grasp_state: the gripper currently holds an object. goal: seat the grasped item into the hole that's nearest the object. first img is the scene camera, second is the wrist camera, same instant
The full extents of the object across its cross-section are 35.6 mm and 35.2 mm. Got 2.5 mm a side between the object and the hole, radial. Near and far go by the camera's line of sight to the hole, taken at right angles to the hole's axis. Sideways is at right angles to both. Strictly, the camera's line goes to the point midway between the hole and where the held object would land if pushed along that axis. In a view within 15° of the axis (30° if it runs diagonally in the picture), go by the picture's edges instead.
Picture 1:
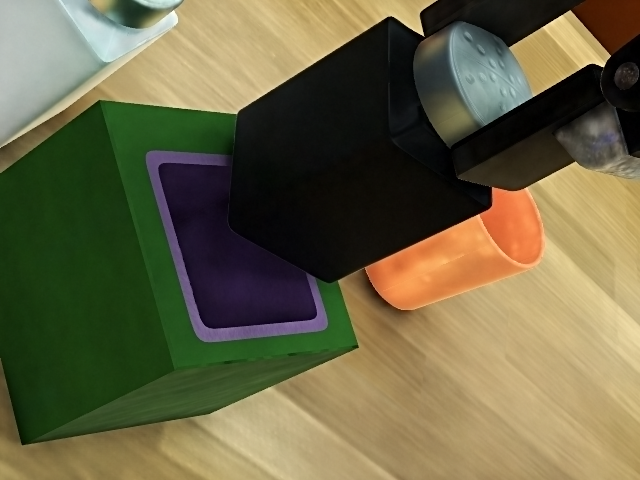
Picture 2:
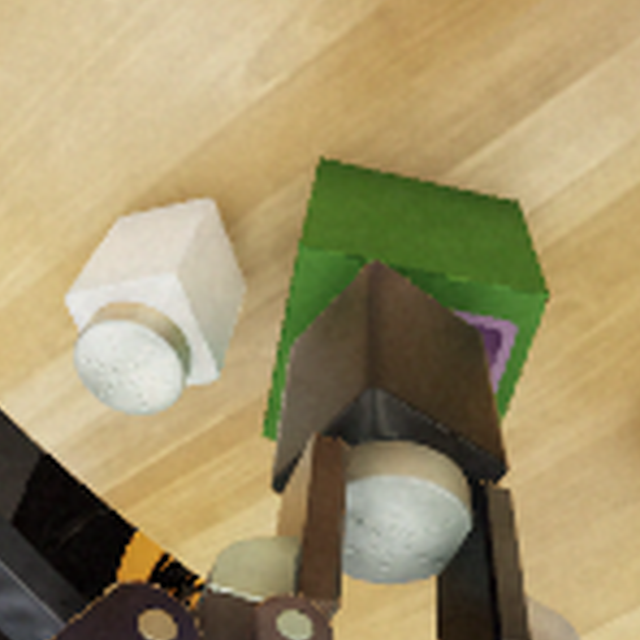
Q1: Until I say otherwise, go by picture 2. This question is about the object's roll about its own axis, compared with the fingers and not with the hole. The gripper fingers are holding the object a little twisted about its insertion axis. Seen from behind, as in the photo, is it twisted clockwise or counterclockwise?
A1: Clockwise
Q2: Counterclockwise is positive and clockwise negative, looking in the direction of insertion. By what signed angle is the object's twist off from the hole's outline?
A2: -26°
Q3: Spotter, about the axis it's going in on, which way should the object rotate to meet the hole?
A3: Counterclockwise
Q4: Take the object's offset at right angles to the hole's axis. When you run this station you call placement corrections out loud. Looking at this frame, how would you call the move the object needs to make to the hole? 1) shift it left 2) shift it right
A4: 2
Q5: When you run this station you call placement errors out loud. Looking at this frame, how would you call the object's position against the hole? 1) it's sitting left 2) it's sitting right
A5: 1
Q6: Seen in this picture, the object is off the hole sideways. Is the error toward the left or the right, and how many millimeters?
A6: Toward the left, 6.1 mm
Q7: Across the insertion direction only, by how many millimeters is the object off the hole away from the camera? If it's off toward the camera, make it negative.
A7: -15.2 mm
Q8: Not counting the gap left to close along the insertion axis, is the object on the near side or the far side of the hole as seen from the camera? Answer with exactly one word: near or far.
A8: near
